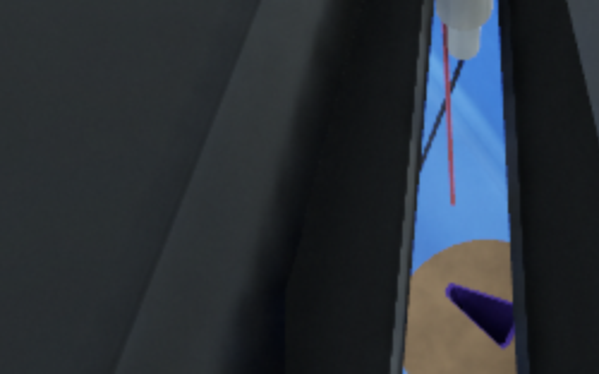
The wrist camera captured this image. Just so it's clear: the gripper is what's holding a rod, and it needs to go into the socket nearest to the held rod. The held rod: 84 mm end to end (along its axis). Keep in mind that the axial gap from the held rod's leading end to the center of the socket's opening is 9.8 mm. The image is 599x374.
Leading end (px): (432,196)
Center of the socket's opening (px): (477,315)
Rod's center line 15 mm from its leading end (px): (432,104)
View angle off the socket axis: 31 degrees
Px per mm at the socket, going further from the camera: 9.7
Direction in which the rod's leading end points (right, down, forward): [0.02, 0.64, 0.77]
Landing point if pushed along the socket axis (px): (457,252)
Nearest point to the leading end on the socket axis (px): (453,260)
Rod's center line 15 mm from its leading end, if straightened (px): (391,99)
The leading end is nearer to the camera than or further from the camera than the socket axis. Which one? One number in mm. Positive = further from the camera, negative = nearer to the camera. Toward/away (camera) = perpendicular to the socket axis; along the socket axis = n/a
+7
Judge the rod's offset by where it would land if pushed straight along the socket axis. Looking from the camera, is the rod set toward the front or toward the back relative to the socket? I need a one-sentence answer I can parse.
It is set toward the back.
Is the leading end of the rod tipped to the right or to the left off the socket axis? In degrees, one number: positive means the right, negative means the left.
-11
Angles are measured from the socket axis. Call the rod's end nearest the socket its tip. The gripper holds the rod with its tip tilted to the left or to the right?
The tip is tilted to the left.
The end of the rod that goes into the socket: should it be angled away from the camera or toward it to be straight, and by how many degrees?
Toward the camera, 8°
